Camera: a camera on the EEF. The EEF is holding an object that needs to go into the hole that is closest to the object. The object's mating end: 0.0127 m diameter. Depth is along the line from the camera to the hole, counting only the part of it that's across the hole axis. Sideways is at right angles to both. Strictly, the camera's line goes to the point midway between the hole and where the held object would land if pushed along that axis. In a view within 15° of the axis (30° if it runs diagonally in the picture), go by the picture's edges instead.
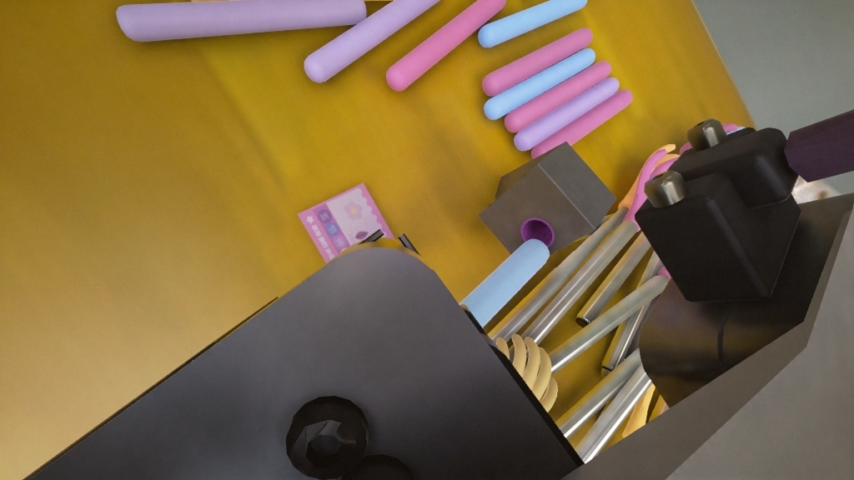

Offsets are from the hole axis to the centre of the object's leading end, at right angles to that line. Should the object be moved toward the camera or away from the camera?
toward the camera

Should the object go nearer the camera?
Yes

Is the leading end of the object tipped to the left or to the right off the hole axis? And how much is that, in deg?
right, 3 deg

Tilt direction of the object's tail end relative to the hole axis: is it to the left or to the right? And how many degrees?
left, 3 deg

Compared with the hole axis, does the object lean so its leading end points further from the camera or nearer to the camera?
nearer

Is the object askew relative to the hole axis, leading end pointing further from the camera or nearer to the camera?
nearer

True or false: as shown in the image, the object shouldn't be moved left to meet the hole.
False

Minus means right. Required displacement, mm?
5 mm
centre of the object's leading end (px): [539, 248]
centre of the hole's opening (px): [537, 233]
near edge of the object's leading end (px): [544, 242]
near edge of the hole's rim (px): [545, 223]
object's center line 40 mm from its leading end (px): [480, 305]
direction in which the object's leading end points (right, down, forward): [0.72, -0.57, 0.40]
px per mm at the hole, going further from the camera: 1.8
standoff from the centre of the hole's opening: 5 mm
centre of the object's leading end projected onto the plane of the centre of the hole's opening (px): [543, 243]
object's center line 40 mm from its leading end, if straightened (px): [496, 297]
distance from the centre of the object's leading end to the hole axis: 5 mm
